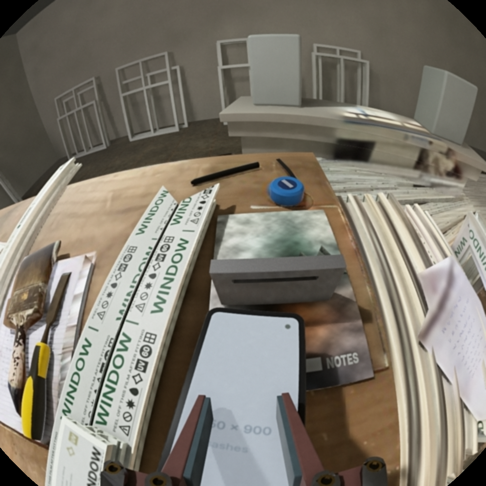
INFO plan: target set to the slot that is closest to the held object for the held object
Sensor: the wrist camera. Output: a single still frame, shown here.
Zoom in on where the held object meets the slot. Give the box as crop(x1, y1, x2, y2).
crop(90, 196, 380, 486)
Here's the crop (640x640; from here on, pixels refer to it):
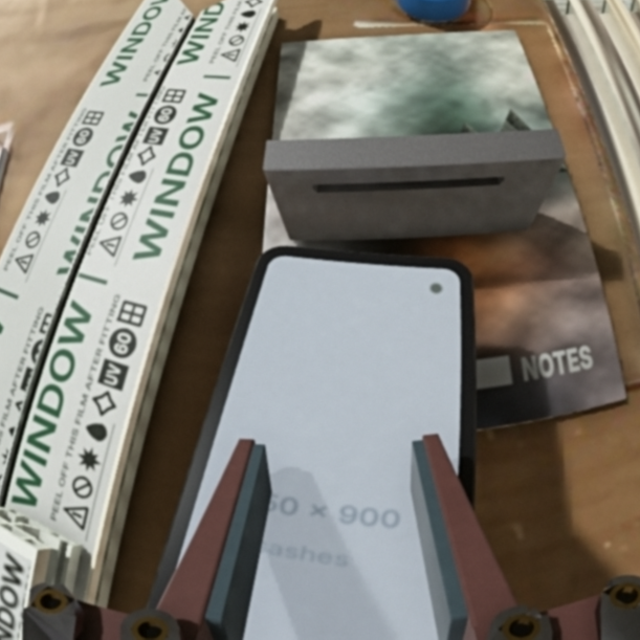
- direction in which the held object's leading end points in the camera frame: [0.15, -0.55, 0.82]
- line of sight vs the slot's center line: 58.8 degrees
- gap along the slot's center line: 33.2 mm
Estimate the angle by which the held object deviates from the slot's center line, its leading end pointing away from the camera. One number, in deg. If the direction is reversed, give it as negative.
+15.5
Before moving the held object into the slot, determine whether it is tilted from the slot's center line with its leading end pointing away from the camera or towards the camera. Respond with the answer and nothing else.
away
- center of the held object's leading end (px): x=366, y=255
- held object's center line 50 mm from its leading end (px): x=349, y=369
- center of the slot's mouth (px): x=409, y=185
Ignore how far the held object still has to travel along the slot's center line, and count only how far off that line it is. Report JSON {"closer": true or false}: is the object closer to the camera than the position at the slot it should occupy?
{"closer": true}
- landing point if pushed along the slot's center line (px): x=365, y=184
